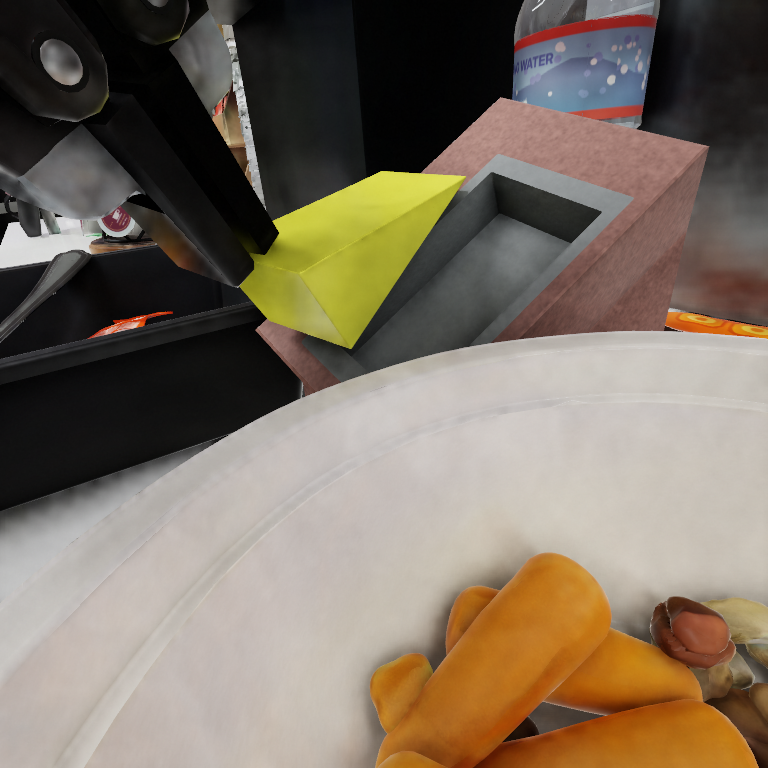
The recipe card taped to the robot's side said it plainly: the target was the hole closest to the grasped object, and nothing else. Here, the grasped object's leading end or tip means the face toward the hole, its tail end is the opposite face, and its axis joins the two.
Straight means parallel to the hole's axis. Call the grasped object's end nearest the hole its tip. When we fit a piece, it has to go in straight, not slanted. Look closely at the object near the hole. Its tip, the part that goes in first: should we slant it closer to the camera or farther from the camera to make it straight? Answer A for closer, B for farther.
B

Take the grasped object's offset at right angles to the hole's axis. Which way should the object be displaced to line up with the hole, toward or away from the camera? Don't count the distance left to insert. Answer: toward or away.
toward

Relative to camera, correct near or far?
Near

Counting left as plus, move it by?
-17.3 mm

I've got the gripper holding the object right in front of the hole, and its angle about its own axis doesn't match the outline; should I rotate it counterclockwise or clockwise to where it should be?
Rotate it 18° clockwise.

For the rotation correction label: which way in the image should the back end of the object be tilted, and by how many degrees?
Left, 2°
